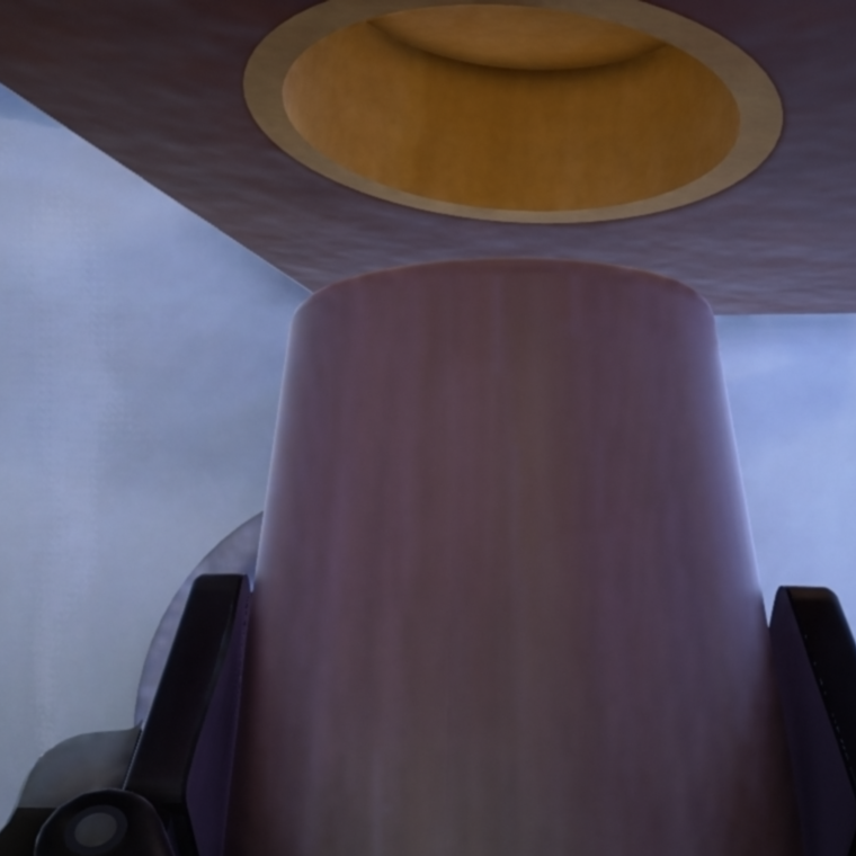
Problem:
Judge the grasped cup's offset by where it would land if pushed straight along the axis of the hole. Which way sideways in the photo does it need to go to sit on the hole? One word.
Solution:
left

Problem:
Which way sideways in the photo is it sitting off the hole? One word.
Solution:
right

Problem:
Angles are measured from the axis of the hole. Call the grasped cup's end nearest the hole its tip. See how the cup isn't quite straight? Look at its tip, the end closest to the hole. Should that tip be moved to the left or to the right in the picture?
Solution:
Right

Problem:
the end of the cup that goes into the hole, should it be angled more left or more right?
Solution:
right

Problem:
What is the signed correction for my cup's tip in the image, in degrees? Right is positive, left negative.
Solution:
6°

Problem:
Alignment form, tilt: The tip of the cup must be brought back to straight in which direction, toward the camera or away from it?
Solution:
The tip must be brought back 2° away from the camera.

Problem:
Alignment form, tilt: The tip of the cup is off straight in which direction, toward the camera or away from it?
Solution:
The tip is off straight by 2° toward the camera.
